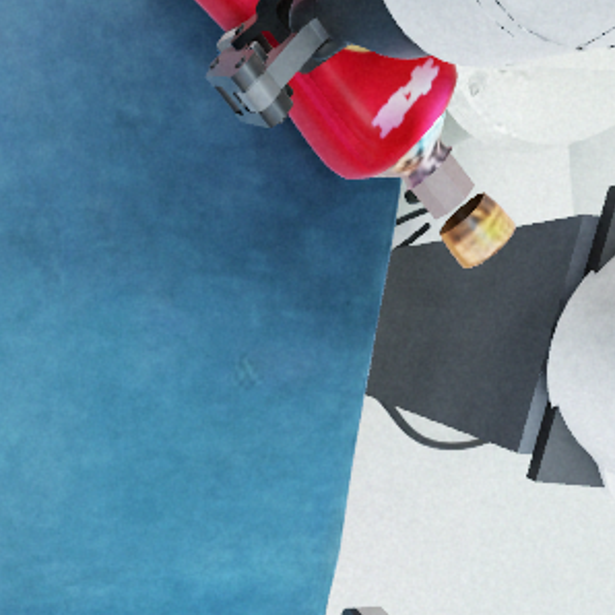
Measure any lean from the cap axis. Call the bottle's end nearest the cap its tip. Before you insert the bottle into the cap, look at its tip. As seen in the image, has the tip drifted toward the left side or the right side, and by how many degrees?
The left side, 2 degrees

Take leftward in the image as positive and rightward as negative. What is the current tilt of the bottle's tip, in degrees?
2°

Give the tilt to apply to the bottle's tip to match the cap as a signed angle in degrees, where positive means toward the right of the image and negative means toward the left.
+2°
